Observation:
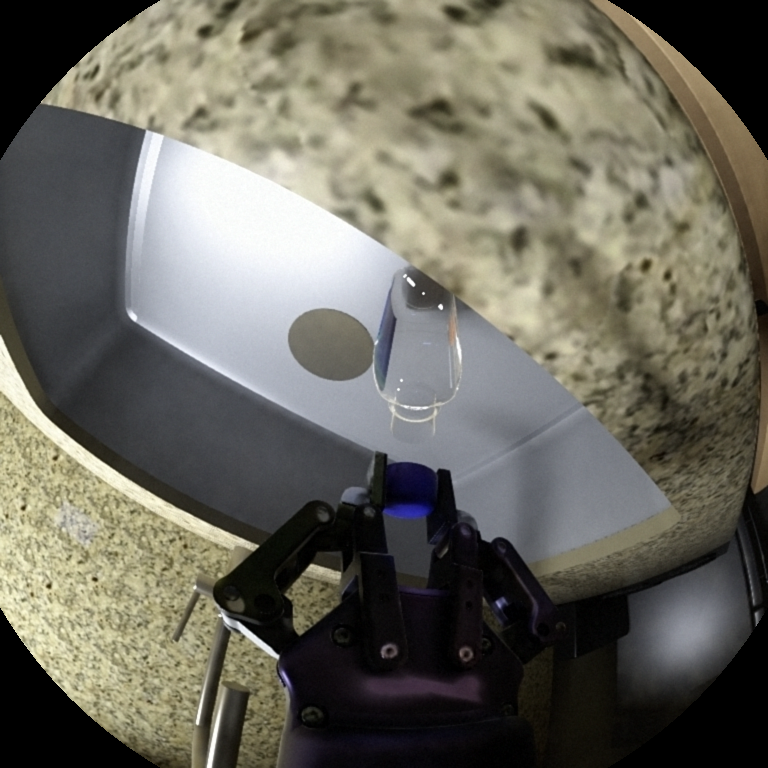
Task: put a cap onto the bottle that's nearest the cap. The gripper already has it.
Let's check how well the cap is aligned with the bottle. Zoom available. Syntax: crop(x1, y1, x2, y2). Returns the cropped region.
crop(300, 360, 520, 580)
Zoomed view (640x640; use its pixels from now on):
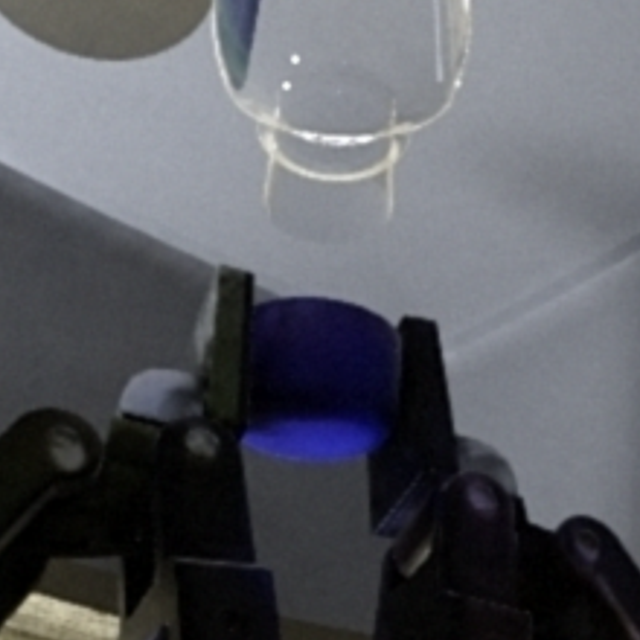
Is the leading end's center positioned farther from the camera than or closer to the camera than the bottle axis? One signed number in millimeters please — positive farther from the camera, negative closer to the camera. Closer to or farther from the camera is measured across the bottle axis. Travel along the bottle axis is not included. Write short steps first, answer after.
Leading end at (315,338), bottle at (333,137)
Gap along the axis ≈ 46.8 mm
Pushed straight on, it lands at (332,145)
Its miss has a component of 7.7 px farther from the camera
Scale that way ≈ 3.11 px/mm
Offset = 7.7 / 3.11 = 2.5 mm
=> +2.5
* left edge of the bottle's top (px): (262,132)
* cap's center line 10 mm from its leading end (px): (310,387)
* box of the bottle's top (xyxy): [263, 87, 403, 182]
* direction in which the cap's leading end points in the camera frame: [0.13, -0.69, 0.71]
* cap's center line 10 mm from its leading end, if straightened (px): (311,387)
